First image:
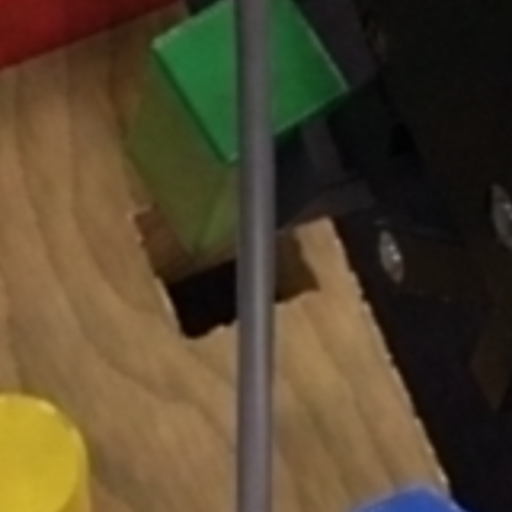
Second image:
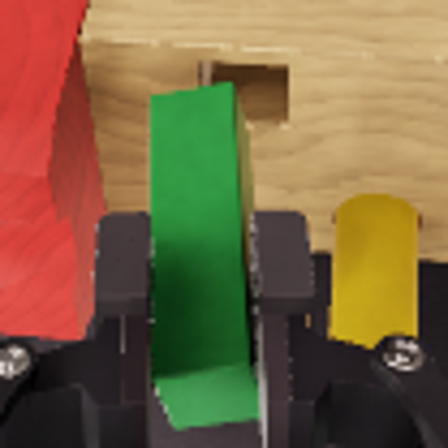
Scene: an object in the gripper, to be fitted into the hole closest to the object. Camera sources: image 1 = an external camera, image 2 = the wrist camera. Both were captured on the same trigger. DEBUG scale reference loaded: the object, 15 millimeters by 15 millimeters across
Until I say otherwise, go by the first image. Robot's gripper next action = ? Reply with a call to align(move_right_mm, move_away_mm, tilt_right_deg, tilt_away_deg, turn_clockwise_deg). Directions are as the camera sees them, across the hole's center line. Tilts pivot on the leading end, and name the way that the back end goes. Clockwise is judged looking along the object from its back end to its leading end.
align(1.3, -7.3, -4, 8, 10)

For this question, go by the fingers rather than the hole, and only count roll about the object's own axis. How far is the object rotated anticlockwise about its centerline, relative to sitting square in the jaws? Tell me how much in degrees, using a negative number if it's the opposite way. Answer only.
13
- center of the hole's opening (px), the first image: (224, 251)
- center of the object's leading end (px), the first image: (214, 168)
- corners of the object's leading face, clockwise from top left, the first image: (118, 146), (235, 75), (309, 191), (192, 262)
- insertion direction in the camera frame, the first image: [-0.02, 0.29, 0.96]
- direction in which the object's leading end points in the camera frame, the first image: [-0.08, 0.15, 0.99]
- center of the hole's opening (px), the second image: (244, 94)
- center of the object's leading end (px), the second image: (199, 112)
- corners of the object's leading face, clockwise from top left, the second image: (147, 91), (233, 77), (250, 132), (167, 146)
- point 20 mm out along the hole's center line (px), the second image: (232, 184)
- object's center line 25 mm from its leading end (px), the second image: (204, 232)
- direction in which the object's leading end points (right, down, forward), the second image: [-0.01, -0.67, 0.74]
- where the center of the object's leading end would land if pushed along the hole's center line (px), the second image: (204, 85)
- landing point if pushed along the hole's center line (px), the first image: (213, 187)

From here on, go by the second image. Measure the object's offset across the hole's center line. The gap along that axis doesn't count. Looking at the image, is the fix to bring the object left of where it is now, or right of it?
The fix is to bring it right.

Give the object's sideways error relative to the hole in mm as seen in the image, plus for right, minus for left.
-7.3 mm

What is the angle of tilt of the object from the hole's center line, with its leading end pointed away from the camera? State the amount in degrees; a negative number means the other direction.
1

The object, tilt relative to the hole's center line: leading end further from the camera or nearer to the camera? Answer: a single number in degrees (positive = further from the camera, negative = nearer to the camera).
1
